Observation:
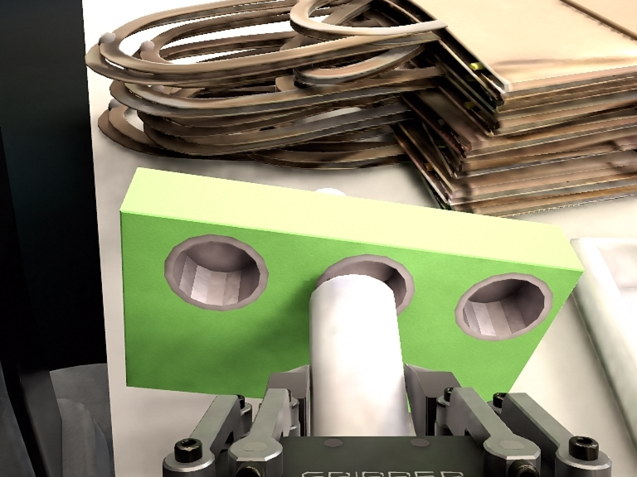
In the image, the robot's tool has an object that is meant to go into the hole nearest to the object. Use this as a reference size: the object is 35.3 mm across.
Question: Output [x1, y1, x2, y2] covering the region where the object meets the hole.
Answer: [240, 177, 540, 477]
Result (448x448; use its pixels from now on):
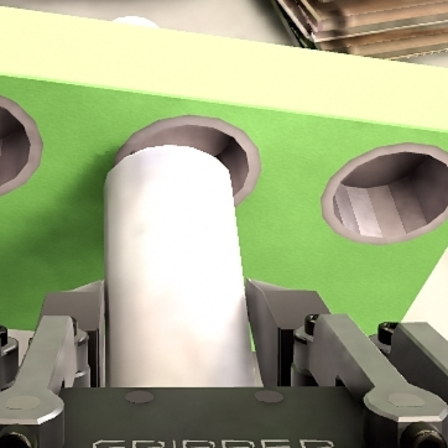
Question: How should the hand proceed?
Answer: Tilt the object's tail end 10° toward the viewer, pivoting on its leading end. Shift the object 6 mm to the right and 5 mm away from the viewer. Then slide it straight in.
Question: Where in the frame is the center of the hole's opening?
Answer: (186, 172)
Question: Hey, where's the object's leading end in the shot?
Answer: (166, 179)
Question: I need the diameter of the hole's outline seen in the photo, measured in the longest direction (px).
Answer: 126
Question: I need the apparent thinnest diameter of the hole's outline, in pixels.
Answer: 89
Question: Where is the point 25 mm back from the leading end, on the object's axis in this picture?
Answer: (172, 256)
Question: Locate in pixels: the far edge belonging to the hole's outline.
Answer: (190, 215)
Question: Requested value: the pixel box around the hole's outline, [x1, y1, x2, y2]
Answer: [123, 124, 249, 215]
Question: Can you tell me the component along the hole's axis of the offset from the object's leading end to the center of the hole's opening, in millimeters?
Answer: 7
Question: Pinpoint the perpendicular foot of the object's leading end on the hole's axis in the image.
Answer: (188, 189)
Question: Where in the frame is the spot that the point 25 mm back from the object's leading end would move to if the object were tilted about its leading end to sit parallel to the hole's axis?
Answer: (173, 246)
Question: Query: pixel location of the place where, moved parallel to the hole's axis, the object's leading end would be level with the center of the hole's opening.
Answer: (165, 161)
